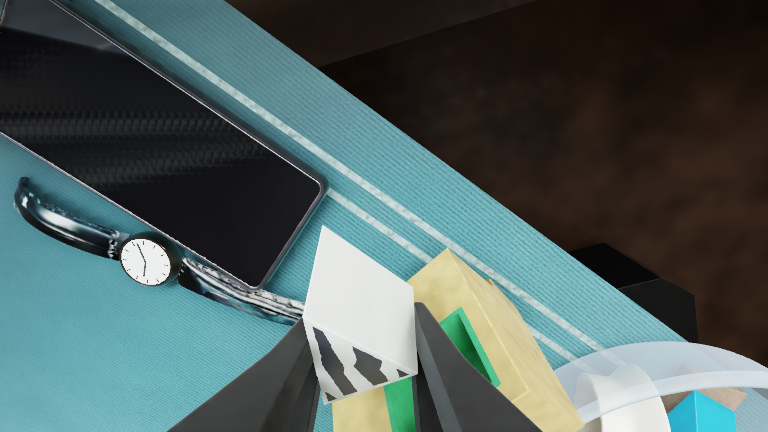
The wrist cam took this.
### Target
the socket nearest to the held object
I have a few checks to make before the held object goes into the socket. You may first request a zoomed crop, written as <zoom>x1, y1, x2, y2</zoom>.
<zoom>160, 12, 580, 432</zoom>
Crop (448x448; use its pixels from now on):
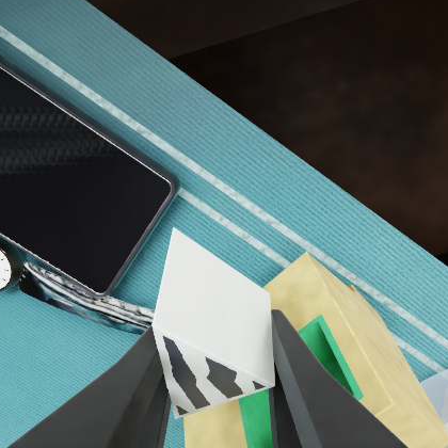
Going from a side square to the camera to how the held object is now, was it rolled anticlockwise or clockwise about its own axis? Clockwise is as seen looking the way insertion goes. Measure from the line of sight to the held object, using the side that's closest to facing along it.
anticlockwise
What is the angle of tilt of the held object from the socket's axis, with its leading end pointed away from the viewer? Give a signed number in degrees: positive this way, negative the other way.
-0.1
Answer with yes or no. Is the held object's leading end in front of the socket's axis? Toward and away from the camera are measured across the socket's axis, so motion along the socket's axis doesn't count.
no
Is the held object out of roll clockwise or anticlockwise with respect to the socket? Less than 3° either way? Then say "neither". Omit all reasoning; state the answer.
clockwise
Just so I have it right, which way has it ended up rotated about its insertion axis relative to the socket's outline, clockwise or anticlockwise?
Clockwise
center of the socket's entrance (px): (289, 387)
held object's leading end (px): (223, 356)
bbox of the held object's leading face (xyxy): [175, 293, 276, 420]
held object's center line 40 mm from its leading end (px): (117, 302)
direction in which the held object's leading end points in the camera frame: [0.68, 0.54, 0.50]
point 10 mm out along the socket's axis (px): (271, 378)
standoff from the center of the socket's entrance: 30 mm
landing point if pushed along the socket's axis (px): (282, 385)
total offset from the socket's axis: 3 mm
